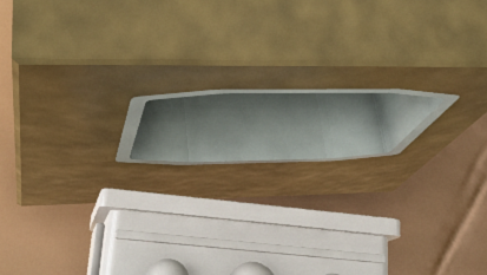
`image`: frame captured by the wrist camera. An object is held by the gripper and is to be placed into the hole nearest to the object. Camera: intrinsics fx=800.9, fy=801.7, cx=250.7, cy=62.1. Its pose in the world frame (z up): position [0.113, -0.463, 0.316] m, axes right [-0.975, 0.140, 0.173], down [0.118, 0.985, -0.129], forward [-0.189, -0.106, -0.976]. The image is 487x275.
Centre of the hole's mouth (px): (282, 129)
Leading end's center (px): (240, 216)
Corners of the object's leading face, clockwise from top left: (101, 186), (402, 218), (349, 240), (90, 214)
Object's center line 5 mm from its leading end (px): (238, 250)
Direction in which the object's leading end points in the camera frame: [0.05, -0.93, 0.37]
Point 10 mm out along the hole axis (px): (292, 193)
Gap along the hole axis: 11 mm
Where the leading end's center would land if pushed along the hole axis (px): (232, 148)
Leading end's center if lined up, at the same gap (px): (293, 199)

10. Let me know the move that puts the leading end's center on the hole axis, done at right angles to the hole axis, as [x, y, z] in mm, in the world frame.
[-7.1, -1.7, 6.1]

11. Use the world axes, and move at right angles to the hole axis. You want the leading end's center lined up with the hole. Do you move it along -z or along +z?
+z

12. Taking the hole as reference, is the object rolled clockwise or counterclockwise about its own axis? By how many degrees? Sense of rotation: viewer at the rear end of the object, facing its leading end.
0°

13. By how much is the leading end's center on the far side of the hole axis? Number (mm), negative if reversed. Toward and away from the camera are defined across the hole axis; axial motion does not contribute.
5

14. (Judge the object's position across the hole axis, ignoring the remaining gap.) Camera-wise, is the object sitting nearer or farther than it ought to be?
farther

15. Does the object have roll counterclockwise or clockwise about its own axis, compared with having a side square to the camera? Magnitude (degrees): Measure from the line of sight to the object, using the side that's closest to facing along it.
Clockwise, 13°

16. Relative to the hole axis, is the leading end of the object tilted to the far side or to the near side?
Near side

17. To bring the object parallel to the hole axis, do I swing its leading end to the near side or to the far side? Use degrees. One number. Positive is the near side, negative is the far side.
-5

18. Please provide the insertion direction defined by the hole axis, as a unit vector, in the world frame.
[-0.08, -0.94, -0.34]

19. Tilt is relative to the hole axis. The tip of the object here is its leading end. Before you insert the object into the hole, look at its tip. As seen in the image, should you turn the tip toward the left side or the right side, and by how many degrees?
The left side, 10 degrees

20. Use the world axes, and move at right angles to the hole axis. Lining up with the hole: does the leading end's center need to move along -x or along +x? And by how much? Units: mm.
-x, 7 mm

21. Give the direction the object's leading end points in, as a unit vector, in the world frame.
[-0.23, -0.94, -0.23]
